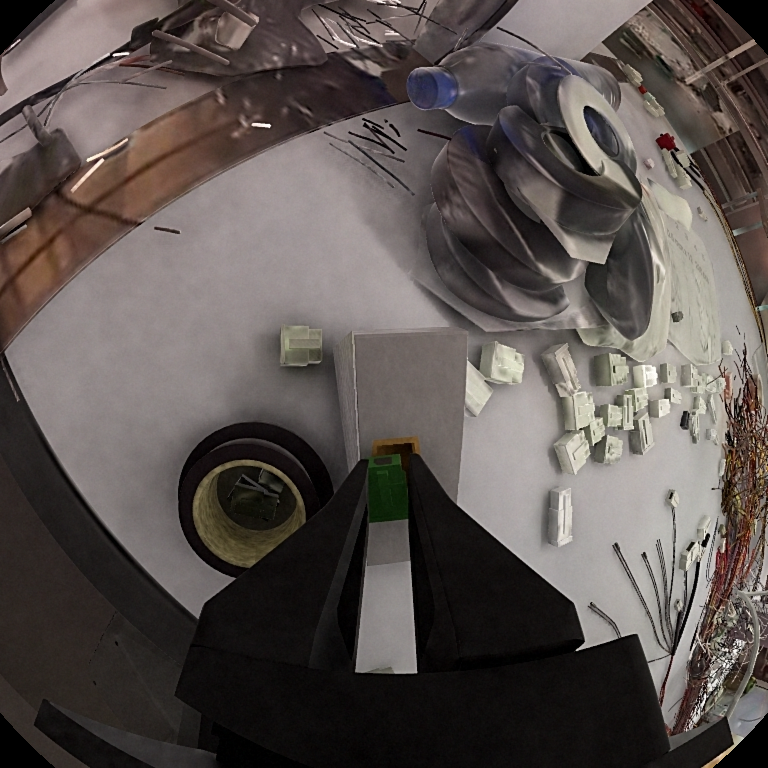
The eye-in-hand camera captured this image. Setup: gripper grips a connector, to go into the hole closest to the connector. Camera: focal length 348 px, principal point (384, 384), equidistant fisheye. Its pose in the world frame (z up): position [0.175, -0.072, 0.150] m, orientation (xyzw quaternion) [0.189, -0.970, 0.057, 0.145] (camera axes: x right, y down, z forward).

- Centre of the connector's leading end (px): (386, 481)
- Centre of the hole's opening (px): (396, 471)
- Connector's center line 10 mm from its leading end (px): (385, 497)
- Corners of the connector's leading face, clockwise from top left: (361, 457), (402, 452), (409, 503), (370, 507)
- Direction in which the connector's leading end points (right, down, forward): [0.02, -0.26, 0.96]
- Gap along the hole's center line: 2 mm
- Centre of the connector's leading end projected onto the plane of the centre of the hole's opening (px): (385, 477)
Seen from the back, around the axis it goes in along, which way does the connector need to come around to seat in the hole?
Clockwise
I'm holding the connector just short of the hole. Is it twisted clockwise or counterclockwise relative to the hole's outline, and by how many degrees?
Counterclockwise, 7 degrees.
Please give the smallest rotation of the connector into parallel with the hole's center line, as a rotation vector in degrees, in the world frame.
[3, -9, 4]
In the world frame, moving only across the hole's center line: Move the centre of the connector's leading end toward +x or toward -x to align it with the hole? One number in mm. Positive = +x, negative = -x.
-3
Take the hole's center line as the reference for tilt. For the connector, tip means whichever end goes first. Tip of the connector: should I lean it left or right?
Left.
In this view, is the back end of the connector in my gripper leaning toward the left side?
Yes
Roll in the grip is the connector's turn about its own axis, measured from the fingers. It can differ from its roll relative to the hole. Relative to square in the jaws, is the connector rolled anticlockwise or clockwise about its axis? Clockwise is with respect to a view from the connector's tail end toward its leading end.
Anticlockwise
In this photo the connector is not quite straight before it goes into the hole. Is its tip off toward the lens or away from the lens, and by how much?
Away from the lens, 4°
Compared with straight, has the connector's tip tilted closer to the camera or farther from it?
Farther from the camera.
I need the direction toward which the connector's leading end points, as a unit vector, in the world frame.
[-0.17, -0.41, -0.90]
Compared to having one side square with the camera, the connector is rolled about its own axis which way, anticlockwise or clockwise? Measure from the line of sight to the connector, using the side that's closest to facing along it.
Anticlockwise
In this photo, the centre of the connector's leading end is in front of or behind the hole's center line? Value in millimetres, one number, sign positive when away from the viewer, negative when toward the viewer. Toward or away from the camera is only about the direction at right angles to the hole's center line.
+1
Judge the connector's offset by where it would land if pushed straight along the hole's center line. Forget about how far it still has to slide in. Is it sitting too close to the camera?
No
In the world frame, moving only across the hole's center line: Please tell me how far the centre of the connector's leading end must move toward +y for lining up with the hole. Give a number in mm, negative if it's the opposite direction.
-3
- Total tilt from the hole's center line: 10°
